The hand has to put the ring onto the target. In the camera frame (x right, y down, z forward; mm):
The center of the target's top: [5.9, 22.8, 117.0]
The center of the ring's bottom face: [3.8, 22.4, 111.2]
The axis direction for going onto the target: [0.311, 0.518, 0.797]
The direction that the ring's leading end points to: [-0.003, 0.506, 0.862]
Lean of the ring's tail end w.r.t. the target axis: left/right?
right
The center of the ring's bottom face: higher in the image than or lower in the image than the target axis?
lower
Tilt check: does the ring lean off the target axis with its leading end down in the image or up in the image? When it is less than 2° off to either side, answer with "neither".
up
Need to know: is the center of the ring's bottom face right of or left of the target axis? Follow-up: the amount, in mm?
0 mm
